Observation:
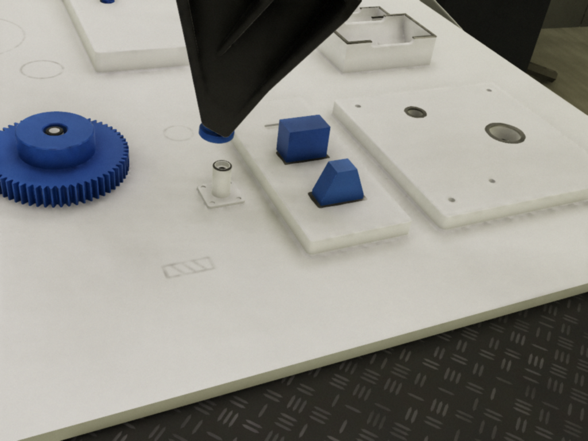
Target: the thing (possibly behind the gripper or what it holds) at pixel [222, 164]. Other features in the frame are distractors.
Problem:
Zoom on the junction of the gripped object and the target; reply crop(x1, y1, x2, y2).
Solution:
crop(170, 110, 270, 210)
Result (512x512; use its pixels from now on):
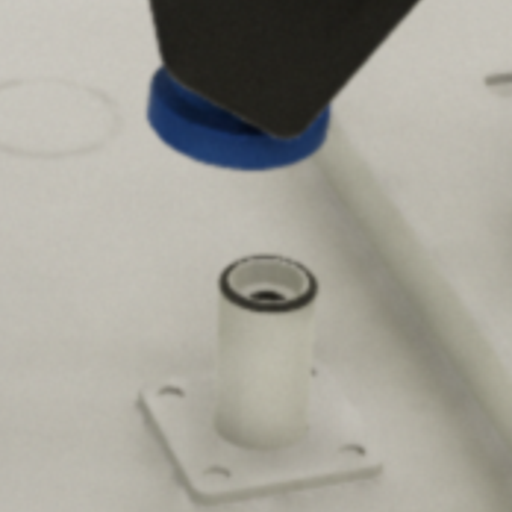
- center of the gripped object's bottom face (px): [236, 126]
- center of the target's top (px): [268, 280]
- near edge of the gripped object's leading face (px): [234, 172]
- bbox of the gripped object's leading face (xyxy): [146, 81, 326, 173]
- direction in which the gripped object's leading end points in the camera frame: [-0.16, 0.80, 0.58]
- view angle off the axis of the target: 56.9°
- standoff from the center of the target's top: 19 mm
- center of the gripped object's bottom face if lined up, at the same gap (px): [279, 90]
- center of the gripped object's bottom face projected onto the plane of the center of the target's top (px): [227, 318]
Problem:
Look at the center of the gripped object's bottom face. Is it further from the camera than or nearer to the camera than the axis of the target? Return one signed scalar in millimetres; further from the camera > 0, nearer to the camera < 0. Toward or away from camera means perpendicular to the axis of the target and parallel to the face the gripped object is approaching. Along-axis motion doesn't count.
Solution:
-6
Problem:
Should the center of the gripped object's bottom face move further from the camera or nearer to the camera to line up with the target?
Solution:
further
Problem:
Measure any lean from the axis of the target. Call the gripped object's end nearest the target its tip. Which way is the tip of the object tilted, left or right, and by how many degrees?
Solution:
Left, 2.9 degrees
